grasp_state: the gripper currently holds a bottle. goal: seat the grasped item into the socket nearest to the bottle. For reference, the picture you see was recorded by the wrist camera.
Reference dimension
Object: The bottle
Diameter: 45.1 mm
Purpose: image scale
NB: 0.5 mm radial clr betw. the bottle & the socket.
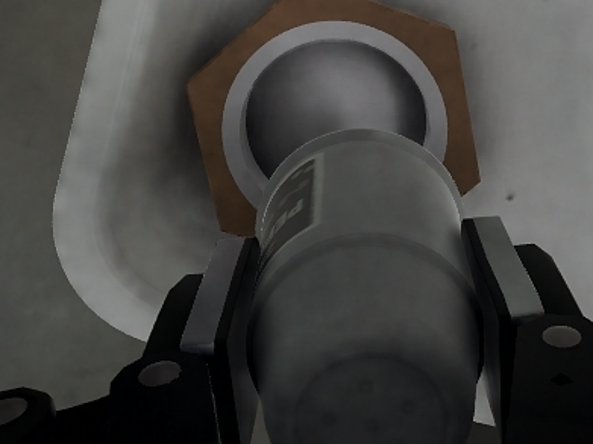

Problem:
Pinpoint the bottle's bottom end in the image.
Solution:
[361, 228]

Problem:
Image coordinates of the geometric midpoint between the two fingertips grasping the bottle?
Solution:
[361, 263]

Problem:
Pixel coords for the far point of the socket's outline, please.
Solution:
[331, 224]

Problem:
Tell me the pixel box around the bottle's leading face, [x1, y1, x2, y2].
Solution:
[257, 127, 464, 323]

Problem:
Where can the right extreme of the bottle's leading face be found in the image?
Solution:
[464, 231]

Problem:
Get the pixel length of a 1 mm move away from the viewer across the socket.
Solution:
4.0

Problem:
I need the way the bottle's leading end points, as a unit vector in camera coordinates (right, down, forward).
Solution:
[-0.03, -0.21, 0.98]

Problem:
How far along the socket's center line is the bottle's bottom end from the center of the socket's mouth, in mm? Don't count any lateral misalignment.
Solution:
Can't tell exactly when looking along the axis: roughly 8 to 28 mm. A look from the side would help.

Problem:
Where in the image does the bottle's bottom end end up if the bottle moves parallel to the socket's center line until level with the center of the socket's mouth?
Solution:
[360, 194]

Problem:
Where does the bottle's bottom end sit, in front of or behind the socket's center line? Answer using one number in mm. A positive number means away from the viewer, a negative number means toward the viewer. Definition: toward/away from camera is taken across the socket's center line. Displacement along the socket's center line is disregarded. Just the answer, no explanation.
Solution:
15.1

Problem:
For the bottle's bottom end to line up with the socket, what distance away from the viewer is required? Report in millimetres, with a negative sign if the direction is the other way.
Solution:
-15.1

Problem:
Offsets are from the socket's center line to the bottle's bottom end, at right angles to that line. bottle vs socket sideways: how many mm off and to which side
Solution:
6.8 mm, right

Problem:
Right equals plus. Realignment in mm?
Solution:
-6.8 mm

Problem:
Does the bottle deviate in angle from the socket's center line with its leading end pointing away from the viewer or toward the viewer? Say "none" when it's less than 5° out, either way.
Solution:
none
